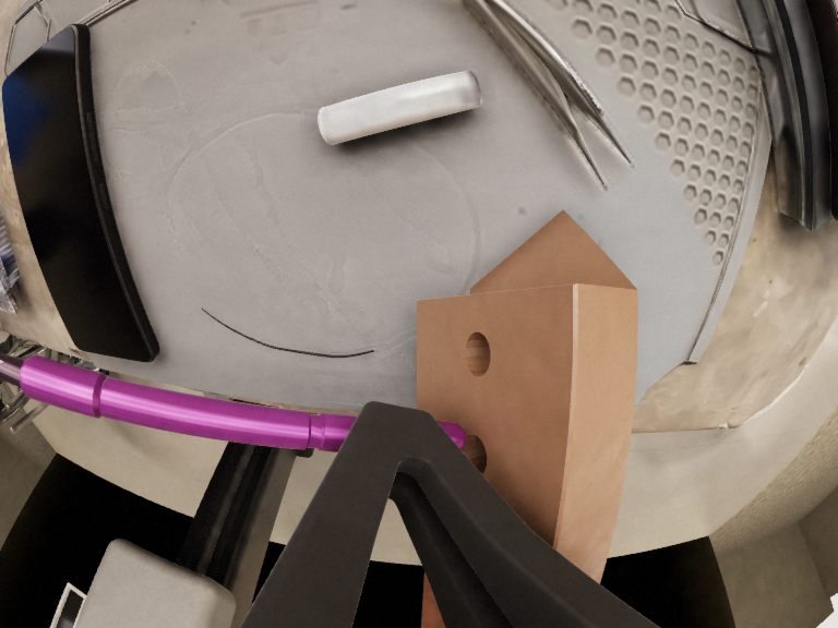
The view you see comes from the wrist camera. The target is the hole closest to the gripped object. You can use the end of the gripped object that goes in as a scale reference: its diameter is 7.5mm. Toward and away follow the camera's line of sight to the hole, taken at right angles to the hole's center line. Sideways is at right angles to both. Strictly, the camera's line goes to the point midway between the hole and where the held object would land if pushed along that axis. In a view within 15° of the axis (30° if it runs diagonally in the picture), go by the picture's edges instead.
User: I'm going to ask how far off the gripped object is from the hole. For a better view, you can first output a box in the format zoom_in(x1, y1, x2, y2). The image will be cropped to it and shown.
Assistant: zoom_in(400, 370, 540, 510)
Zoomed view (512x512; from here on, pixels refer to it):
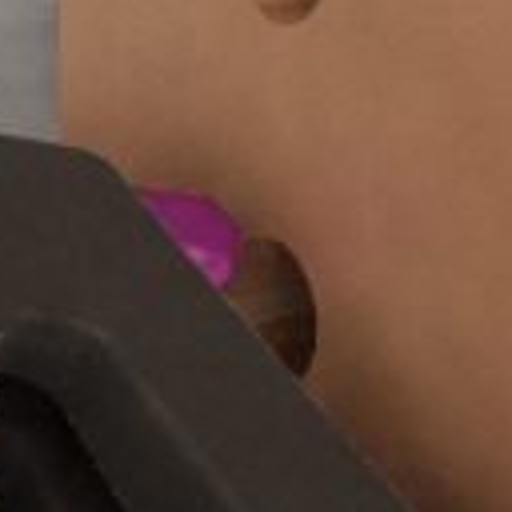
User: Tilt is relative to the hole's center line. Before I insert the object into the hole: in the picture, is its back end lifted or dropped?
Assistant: Lifted
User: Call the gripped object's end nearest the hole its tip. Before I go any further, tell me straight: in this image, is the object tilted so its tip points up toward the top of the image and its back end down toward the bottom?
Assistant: No
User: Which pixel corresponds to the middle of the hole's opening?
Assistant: (271, 310)
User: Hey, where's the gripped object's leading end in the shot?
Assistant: (218, 249)
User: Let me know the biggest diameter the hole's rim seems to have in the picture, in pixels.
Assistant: 150
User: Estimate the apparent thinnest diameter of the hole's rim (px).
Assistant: 82
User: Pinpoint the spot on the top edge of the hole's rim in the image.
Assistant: (256, 235)
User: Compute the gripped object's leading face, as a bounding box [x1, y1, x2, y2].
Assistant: [188, 193, 250, 305]
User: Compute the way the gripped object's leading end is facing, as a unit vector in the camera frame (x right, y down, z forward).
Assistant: [0.89, 0.17, 0.42]
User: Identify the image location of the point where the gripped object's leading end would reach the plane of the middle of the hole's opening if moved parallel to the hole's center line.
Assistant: (257, 242)
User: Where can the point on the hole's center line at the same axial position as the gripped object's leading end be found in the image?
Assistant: (232, 318)
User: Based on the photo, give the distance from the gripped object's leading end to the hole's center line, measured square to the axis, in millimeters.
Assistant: 4.5
